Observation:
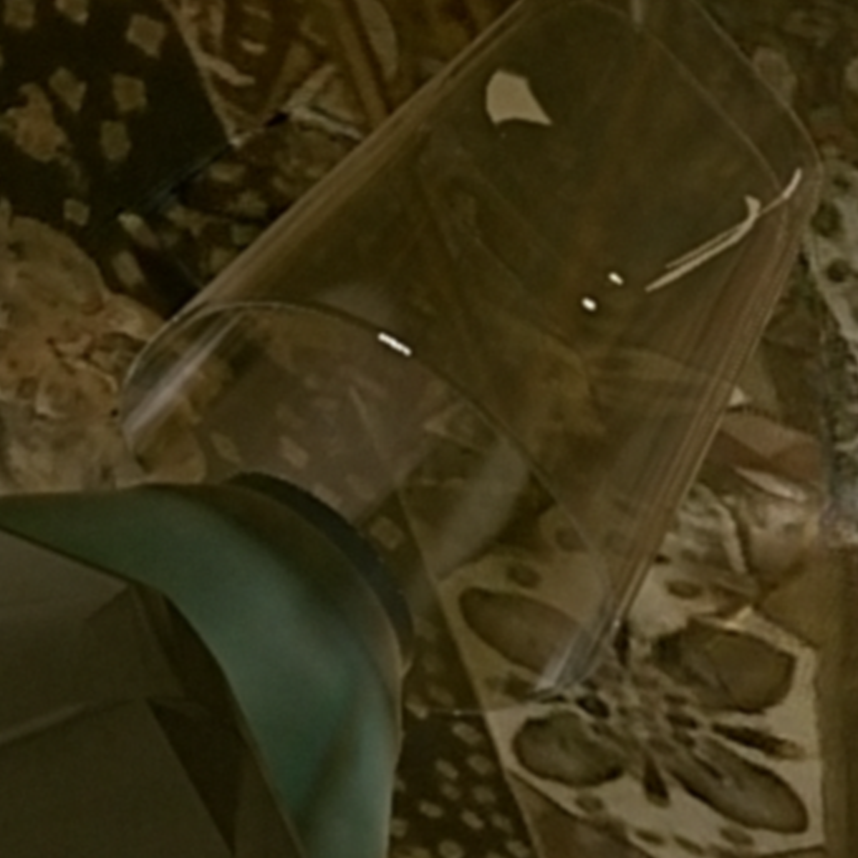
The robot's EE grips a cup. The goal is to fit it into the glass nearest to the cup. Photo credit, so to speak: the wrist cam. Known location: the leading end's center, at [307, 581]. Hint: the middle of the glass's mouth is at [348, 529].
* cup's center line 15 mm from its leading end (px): [227, 658]
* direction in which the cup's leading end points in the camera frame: [0.68, -0.60, 0.42]
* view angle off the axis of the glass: 57°
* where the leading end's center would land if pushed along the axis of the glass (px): [338, 538]

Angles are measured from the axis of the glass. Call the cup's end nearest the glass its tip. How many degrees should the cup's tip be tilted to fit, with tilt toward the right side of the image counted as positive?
-8°

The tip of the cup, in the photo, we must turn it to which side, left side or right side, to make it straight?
left

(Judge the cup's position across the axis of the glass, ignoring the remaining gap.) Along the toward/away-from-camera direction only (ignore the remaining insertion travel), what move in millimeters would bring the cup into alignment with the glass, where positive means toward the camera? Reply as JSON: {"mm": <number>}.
{"mm": 3.1}
